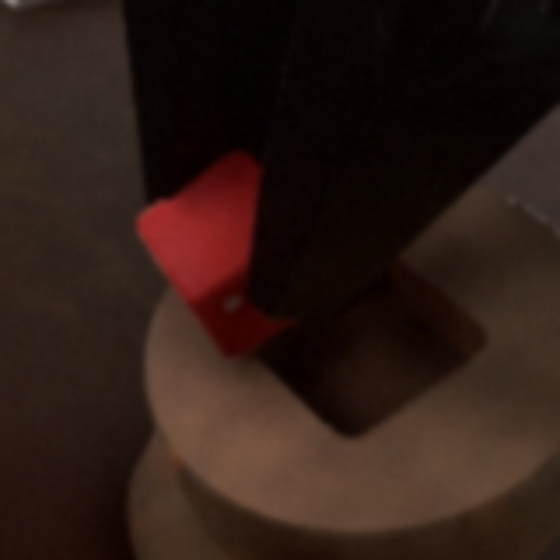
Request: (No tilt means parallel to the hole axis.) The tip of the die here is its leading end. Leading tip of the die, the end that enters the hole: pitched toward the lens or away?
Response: Away
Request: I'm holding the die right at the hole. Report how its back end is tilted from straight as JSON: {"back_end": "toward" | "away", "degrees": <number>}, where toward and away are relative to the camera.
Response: {"back_end": "toward", "degrees": 6.4}
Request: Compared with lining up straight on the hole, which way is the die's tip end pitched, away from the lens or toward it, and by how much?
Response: Away from the lens, 6.4°
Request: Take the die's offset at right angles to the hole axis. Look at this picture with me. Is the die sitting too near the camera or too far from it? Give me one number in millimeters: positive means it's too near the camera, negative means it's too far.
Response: -8 mm
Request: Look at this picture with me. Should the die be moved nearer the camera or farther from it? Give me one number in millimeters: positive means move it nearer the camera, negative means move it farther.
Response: +8 mm
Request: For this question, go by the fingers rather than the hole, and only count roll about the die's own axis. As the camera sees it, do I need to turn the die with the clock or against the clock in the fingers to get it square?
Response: against
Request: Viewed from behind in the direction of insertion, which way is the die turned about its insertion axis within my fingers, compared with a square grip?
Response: Clockwise
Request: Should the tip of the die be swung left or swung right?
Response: It should be swung left.
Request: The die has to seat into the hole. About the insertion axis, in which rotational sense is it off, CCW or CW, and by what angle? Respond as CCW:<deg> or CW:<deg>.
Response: CW:9.9
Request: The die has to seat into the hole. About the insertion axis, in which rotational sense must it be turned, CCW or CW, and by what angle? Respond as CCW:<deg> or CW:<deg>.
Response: CCW:9.9
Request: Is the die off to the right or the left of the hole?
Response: It's off to the left.
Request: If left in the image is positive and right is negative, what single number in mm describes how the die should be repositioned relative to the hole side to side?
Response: -10 mm
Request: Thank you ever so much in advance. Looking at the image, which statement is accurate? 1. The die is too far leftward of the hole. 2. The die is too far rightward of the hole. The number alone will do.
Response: 1
